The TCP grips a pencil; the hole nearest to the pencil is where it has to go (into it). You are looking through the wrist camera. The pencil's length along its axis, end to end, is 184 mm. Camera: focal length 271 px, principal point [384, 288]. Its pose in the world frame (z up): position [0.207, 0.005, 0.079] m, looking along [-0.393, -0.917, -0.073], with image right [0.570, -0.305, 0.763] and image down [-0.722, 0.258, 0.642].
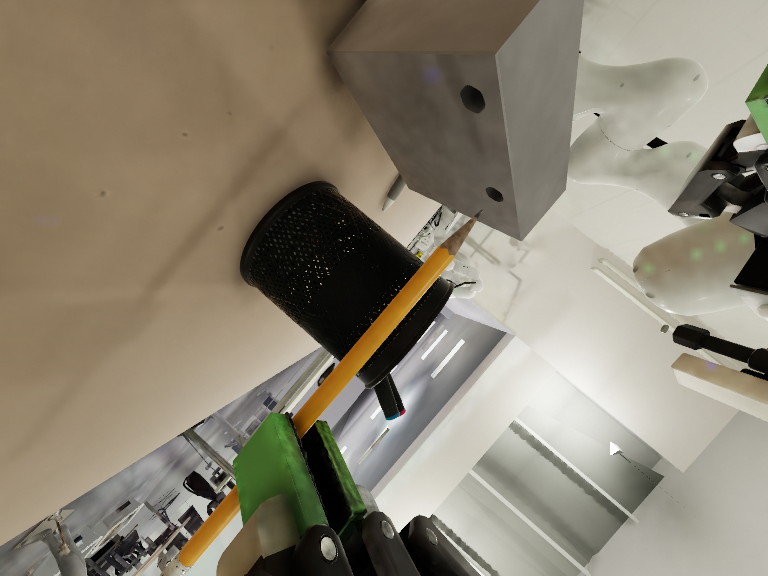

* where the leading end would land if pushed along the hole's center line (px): [497, 192]
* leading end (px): [482, 210]
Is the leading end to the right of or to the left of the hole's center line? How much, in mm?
right, 0.2 mm
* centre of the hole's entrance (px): [494, 194]
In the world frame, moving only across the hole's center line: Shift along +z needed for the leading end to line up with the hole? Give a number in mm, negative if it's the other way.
-0.2
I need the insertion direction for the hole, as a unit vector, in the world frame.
[0.93, -0.37, 0.00]
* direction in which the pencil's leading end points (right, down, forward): [0.65, -0.76, -0.02]
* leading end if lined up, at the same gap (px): [479, 212]
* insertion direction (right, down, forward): [0.64, -0.77, -0.03]
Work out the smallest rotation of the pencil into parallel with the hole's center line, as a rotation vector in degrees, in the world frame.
[0, 0, 0]
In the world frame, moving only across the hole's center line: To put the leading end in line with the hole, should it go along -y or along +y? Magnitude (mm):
-y, 2.5 mm
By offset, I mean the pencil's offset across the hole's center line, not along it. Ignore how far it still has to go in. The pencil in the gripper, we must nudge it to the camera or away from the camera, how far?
Away from the camera, 2.7 mm.
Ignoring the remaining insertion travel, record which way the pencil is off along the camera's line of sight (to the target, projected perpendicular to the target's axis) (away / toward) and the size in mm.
Toward, 2.7 mm
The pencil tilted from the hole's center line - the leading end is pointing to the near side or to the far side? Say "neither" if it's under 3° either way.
neither
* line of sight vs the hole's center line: 64°
